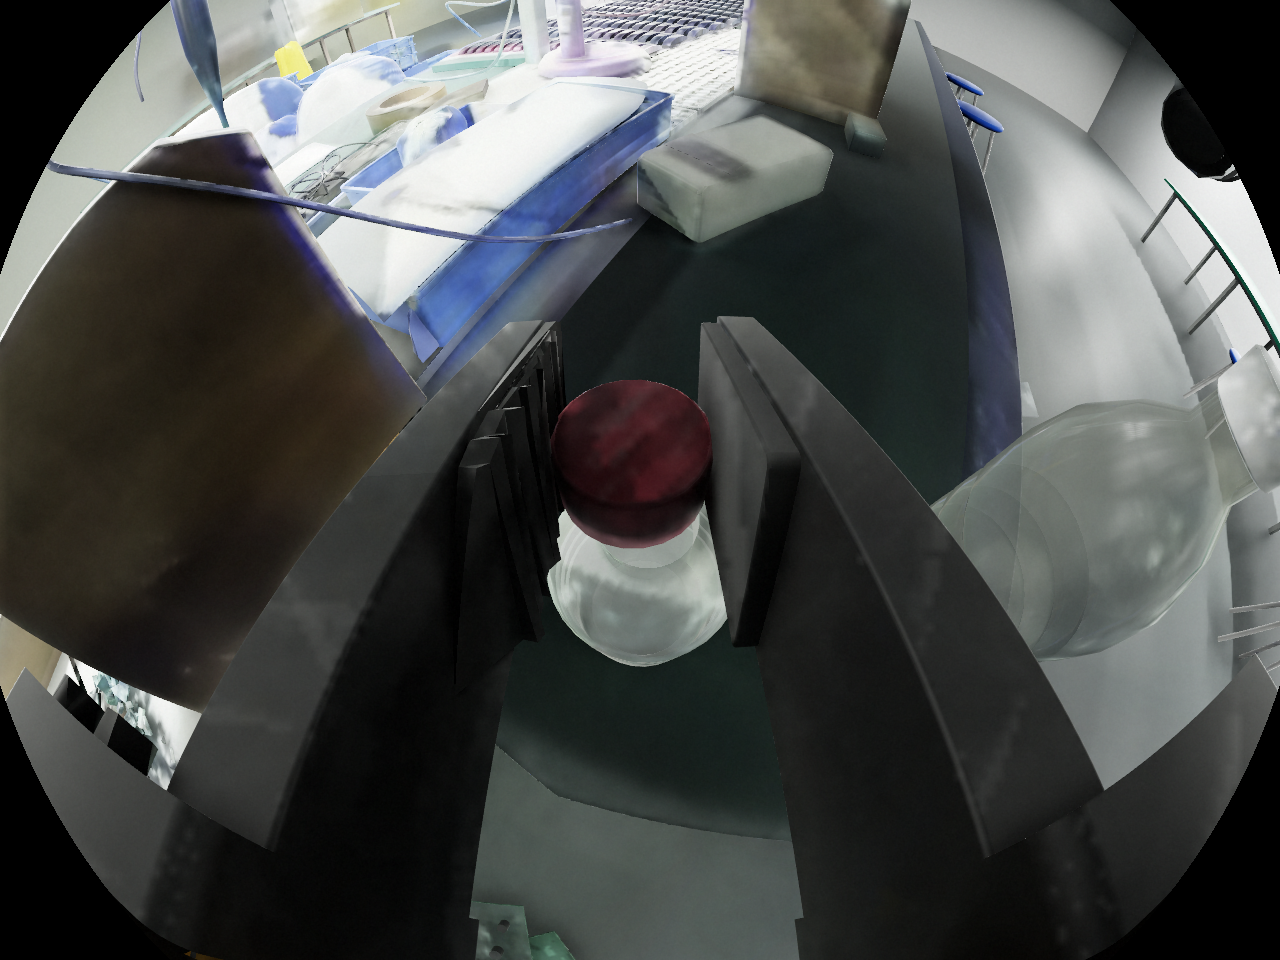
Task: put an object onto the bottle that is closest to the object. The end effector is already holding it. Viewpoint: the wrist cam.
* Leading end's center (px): (633, 484)
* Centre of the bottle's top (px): (647, 517)
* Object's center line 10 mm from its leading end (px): (632, 450)
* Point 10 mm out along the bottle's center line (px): (648, 499)
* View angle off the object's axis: 32°
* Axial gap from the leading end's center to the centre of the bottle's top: 18.4 mm
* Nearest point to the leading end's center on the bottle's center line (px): (649, 482)
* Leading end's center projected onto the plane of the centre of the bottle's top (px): (634, 519)
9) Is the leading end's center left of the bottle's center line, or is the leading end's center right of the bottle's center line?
Left
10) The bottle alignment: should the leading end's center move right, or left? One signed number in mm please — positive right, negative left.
+2.8
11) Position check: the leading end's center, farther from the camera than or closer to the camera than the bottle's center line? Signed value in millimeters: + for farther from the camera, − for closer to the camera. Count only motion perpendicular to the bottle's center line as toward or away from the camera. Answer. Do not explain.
-0.5
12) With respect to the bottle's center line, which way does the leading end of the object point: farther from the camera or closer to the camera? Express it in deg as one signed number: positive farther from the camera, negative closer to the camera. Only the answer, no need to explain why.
-9
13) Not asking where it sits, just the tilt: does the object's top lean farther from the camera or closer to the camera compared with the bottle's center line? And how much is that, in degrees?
9° farther
